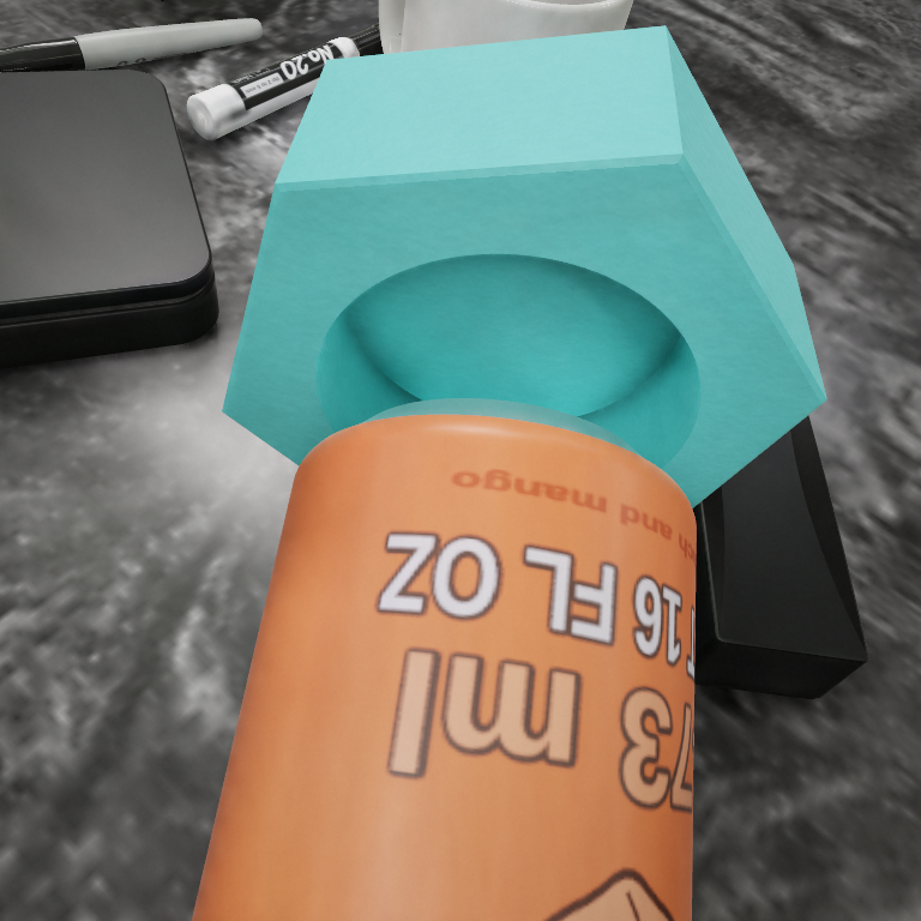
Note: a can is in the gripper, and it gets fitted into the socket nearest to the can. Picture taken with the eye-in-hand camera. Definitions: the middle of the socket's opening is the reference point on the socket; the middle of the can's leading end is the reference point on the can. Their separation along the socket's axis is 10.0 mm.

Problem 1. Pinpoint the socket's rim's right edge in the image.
(694, 424)

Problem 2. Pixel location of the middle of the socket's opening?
(503, 408)

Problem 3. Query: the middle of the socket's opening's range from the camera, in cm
13.7 cm

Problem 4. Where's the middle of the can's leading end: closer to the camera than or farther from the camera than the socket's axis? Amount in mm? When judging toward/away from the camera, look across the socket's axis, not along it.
Farther, 3.5 mm

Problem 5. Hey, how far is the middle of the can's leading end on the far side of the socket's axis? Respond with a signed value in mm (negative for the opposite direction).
3.5

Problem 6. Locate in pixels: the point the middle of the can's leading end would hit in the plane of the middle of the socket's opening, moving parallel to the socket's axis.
(501, 421)

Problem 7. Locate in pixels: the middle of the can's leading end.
(497, 465)

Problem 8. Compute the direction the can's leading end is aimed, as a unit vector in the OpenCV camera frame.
[0.13, -0.91, 0.39]

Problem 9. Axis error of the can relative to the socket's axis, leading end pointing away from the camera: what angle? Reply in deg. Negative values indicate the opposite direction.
-14

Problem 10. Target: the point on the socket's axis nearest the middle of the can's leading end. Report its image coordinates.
(500, 453)

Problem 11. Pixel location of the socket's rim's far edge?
(494, 512)
